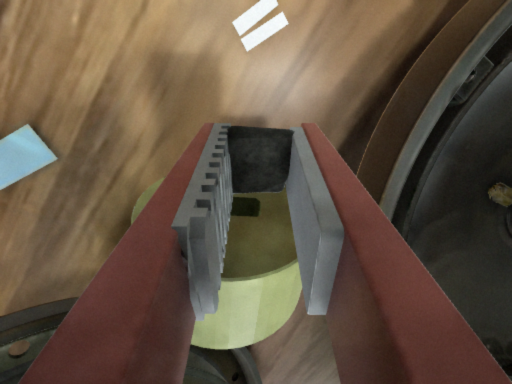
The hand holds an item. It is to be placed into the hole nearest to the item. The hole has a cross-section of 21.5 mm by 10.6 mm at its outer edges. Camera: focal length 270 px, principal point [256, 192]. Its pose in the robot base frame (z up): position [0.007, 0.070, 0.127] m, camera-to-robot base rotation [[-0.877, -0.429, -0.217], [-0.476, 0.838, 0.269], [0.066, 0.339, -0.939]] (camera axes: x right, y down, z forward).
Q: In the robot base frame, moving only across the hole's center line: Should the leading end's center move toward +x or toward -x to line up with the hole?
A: +x
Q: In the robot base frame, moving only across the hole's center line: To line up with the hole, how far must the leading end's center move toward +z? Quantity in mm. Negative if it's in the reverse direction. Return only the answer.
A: -6.9
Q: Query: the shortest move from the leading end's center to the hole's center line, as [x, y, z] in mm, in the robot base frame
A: [7.7, 1.5, -6.9]
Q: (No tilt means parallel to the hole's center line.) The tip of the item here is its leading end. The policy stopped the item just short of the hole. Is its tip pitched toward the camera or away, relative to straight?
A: Its tip is pitched away from the camera.
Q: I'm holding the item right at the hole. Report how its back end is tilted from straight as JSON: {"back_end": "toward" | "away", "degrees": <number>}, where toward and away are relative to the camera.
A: {"back_end": "toward", "degrees": 18}
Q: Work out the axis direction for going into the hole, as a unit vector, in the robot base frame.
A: [-0.39, 0.89, -0.24]
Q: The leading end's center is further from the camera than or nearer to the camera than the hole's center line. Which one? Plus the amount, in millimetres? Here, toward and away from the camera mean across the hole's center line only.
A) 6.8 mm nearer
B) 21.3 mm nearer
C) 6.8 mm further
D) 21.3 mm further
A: A
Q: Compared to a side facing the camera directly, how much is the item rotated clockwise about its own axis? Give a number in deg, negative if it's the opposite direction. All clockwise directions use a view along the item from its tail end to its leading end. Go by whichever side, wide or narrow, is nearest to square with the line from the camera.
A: -6
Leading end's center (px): [256, 189]
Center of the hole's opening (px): [229, 205]
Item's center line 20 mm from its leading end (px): [263, 135]
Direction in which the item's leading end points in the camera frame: [-0.08, 0.63, 0.78]
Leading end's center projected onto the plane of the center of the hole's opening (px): [252, 220]
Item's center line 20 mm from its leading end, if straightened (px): [263, 123]
